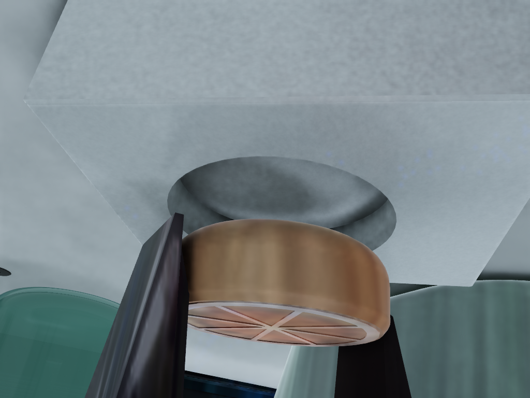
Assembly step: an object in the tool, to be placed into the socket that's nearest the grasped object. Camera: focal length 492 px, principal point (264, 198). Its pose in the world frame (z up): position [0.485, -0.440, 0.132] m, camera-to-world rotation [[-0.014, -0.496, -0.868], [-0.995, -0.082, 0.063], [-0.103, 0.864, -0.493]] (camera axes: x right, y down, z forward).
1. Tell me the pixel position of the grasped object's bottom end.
(279, 249)
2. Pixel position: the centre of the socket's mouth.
(279, 221)
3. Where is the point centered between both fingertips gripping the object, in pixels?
(272, 257)
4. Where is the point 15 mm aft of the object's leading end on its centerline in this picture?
(274, 306)
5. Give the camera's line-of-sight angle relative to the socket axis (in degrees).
63°
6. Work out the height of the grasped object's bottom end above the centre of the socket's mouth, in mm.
7.1 mm
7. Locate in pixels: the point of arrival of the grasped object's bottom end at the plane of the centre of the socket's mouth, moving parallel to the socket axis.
(282, 225)
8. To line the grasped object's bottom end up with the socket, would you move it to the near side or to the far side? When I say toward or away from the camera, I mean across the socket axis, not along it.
near side
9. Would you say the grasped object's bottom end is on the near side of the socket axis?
no
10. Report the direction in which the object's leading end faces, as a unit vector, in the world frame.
[0.09, 0.00, -1.00]
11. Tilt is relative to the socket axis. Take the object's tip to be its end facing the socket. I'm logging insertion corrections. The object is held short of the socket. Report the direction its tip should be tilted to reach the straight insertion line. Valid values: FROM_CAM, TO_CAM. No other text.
FROM_CAM
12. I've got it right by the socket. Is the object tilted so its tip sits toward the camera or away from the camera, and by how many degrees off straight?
Tip toward the camera, 5°
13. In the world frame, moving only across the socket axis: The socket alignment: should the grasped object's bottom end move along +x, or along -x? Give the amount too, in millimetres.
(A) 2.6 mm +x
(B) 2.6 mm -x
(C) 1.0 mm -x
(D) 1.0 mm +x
A
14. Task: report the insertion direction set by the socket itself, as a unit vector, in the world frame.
[0.00, 0.00, -1.00]
